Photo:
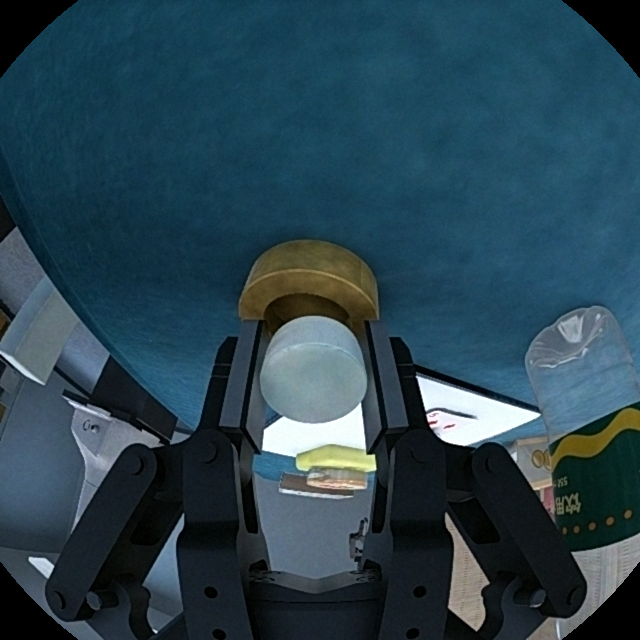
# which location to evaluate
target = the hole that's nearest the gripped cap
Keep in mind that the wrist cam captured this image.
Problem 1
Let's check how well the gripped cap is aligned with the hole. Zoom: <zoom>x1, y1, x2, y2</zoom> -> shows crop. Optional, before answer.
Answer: <zoom>250, 230, 480, 460</zoom>
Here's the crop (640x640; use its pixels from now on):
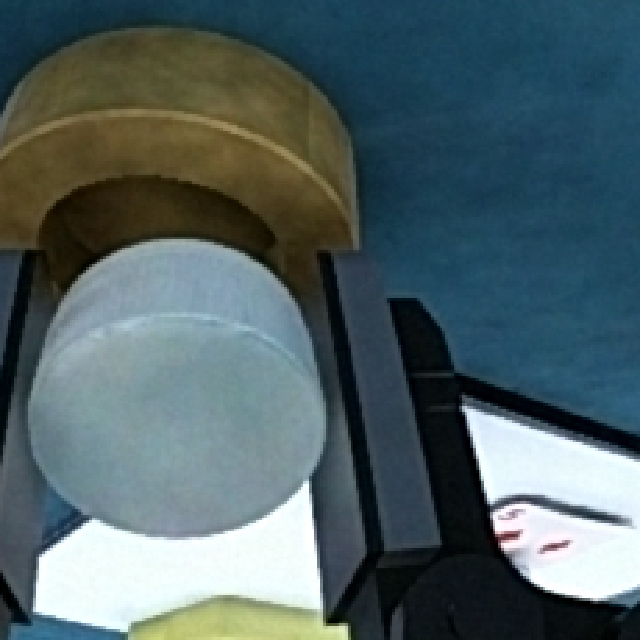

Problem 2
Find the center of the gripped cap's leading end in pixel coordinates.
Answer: [178, 352]

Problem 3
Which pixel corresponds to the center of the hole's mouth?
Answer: [159, 263]

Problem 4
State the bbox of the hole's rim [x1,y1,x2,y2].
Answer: [36, 175, 284, 332]

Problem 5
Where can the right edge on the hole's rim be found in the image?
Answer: [281, 281]

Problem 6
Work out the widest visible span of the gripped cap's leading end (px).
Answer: 254 px

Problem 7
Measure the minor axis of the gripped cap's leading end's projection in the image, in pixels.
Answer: 208 px

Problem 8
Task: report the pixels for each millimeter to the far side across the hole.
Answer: 4.7

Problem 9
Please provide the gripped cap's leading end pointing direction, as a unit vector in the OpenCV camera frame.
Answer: [-0.01, -0.45, 0.89]

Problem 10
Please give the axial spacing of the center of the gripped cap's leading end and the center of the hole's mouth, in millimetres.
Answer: 13.1 mm

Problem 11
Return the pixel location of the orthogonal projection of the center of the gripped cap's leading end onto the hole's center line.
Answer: [145, 349]

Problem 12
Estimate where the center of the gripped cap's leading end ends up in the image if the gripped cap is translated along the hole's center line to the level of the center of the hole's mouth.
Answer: [189, 266]

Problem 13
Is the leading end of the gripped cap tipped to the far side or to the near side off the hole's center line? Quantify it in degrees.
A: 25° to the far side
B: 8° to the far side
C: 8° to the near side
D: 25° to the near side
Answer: A

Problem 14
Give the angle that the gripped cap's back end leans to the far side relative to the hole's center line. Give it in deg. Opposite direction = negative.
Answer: -25

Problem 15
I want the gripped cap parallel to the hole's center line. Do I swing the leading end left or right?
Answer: right

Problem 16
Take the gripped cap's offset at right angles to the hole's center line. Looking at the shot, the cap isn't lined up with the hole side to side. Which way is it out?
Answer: Right

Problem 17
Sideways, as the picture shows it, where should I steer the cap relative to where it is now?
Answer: Further left
